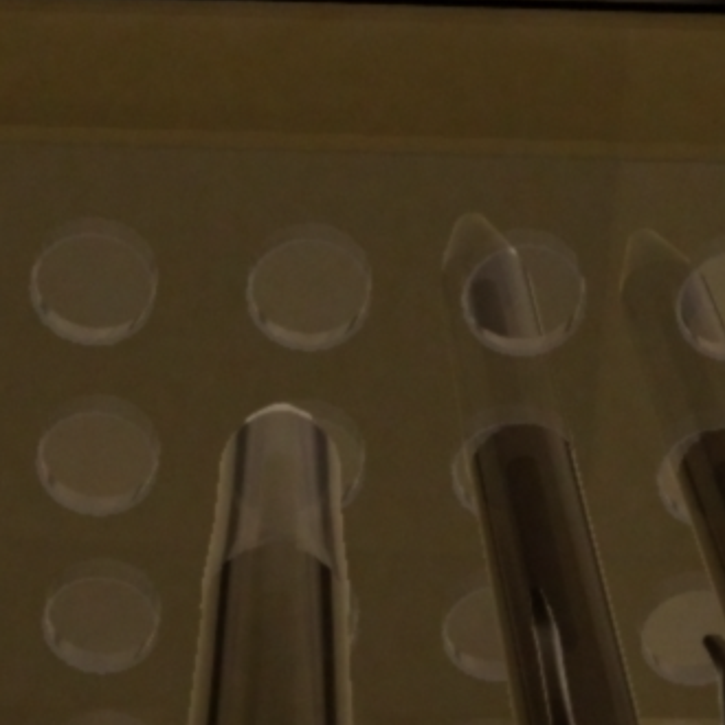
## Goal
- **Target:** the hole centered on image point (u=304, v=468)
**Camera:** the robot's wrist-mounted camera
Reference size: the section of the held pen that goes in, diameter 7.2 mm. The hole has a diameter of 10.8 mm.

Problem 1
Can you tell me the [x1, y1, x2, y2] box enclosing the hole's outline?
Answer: [249, 420, 360, 515]

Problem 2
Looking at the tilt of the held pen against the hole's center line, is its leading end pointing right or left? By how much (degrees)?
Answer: Left, 0.2°

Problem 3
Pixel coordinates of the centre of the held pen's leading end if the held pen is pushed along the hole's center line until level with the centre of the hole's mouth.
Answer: (283, 387)

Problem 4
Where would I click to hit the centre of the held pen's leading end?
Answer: (282, 420)

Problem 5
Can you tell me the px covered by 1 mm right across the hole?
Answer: 10.1

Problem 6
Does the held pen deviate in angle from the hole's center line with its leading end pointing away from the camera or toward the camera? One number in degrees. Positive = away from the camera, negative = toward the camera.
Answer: 15.9

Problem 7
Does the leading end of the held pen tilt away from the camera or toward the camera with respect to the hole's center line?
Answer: Away

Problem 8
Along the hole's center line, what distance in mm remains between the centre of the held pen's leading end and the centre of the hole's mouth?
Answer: 6.2 mm

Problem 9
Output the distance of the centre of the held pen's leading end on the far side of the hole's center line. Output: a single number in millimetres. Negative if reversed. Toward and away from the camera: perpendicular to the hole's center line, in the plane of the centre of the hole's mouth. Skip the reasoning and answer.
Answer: -9.1

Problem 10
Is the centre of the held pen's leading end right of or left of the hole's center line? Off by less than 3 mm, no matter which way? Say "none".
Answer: none

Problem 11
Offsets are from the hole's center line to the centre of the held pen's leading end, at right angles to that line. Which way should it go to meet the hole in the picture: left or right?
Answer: Right

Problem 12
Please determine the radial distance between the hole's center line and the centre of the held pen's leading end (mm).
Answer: 9.4 mm
